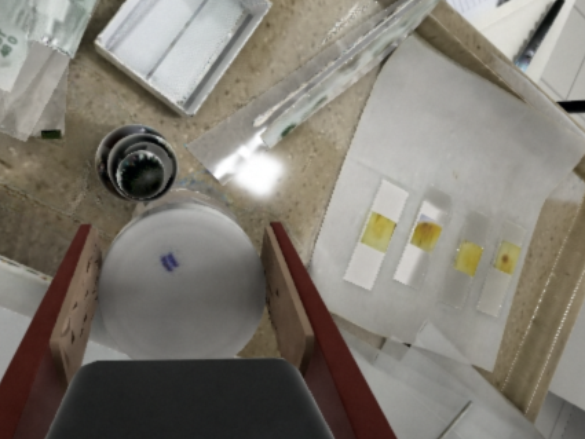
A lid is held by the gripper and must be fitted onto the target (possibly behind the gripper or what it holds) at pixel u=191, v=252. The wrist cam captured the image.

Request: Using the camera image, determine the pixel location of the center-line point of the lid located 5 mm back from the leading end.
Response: (182, 287)
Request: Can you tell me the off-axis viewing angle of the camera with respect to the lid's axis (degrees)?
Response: 24°
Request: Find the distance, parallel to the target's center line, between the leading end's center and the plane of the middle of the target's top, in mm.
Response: 27 mm
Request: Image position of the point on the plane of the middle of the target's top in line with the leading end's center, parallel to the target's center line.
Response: (166, 255)
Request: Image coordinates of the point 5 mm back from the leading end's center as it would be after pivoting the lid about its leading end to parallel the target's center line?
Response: (185, 287)
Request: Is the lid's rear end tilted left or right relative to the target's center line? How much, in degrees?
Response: Left, 13°
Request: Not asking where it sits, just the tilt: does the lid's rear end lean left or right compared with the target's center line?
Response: Left
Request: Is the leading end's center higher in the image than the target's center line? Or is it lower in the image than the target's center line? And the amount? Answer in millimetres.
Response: 0 mm
